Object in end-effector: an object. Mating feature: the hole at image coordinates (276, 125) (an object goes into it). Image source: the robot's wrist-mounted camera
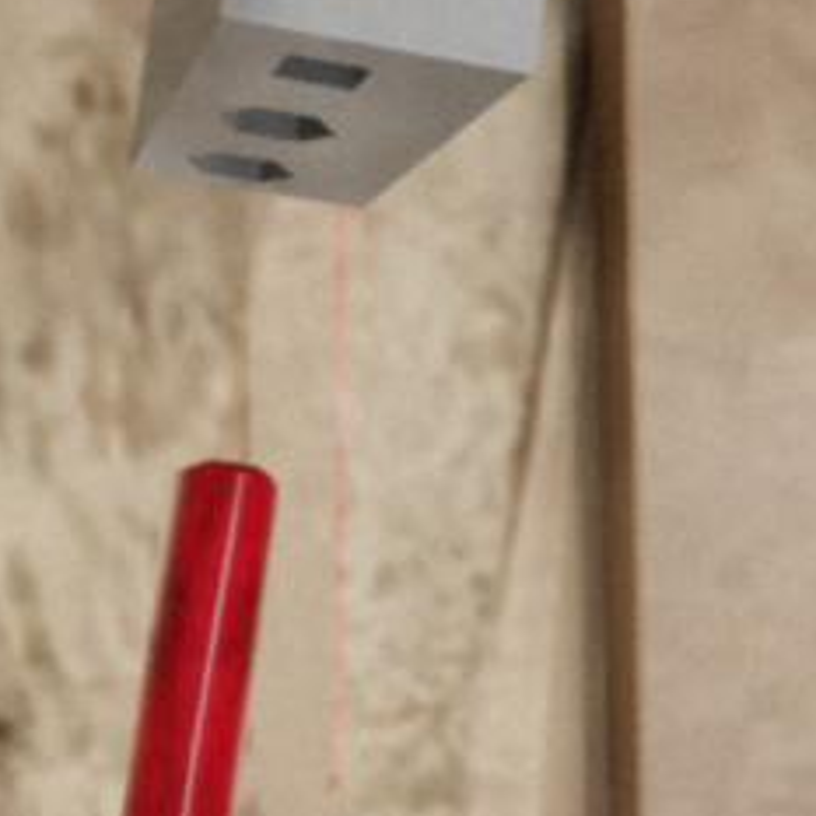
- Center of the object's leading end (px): (227, 468)
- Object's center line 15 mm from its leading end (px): (203, 635)
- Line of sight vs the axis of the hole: 76°
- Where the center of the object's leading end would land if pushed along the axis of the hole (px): (278, 99)
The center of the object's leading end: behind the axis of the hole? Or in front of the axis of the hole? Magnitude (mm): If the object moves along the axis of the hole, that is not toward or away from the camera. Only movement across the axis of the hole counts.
9 mm in front
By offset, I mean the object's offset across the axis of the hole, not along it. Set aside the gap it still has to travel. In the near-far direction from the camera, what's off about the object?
It's too near the camera.
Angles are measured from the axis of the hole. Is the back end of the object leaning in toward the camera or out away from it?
toward
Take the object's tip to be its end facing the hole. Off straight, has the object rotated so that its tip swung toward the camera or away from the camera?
Away from the camera
